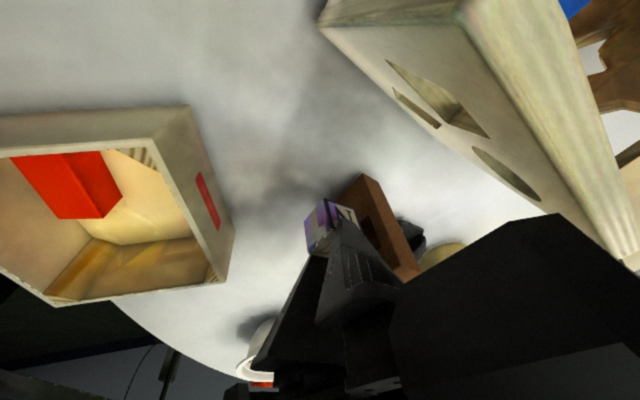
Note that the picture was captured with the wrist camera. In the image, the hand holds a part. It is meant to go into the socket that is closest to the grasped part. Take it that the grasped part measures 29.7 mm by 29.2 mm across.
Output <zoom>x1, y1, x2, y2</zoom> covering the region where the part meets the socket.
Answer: <zoom>320, 170, 440, 290</zoom>
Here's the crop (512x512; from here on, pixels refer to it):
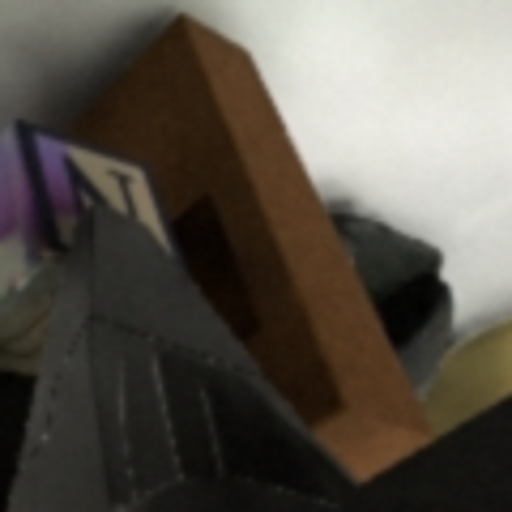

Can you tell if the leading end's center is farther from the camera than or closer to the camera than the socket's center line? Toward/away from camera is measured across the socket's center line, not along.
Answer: Closer

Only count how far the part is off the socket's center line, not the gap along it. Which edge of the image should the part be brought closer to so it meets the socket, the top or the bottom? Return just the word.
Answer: bottom

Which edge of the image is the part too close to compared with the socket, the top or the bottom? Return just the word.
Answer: top

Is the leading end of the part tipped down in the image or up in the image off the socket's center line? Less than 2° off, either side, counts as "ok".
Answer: Up

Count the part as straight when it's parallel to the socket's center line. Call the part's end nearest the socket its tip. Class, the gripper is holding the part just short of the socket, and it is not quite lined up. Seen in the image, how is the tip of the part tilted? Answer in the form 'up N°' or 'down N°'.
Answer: up 5.0°
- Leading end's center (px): [123, 274]
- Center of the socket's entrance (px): [172, 304]
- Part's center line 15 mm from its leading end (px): [54, 256]
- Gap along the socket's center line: 16.2 mm
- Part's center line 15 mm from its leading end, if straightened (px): [57, 248]
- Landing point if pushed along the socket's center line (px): [188, 300]
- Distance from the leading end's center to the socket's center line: 4.2 mm
